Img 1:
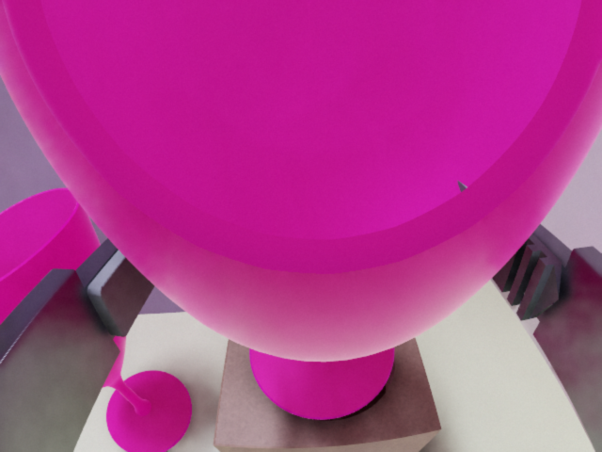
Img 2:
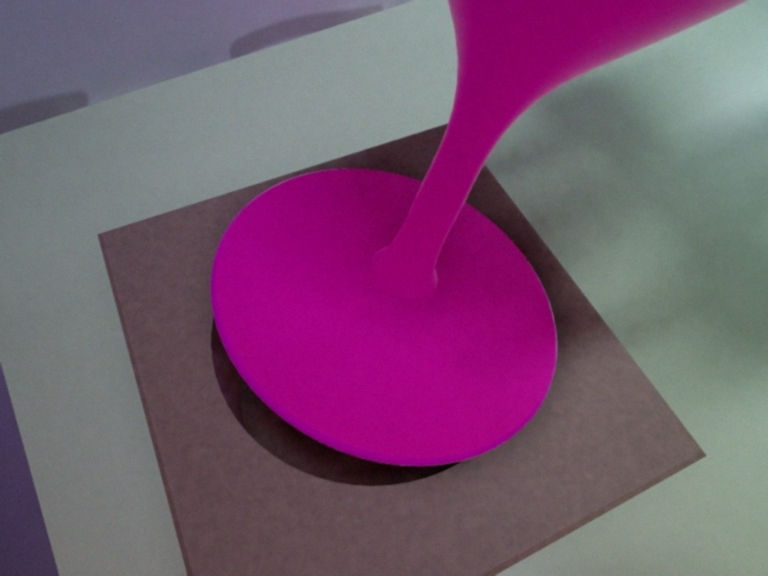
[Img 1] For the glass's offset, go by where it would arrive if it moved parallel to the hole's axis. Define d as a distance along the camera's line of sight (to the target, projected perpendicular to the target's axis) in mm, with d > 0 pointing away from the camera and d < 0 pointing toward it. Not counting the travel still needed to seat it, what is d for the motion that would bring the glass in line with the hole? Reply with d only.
3.3
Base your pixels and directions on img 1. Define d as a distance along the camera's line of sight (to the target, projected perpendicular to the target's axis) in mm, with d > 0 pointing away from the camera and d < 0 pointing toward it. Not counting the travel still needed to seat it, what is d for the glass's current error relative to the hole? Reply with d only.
-3.3
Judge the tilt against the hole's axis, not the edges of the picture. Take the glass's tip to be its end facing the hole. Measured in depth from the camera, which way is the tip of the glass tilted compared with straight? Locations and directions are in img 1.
Away from the camera
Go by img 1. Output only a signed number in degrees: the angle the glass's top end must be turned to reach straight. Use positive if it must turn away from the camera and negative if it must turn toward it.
15
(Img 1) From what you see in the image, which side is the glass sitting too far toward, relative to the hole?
The left
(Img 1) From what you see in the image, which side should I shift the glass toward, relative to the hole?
The right
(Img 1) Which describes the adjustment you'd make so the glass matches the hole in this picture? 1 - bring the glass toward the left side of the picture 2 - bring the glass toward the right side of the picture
2
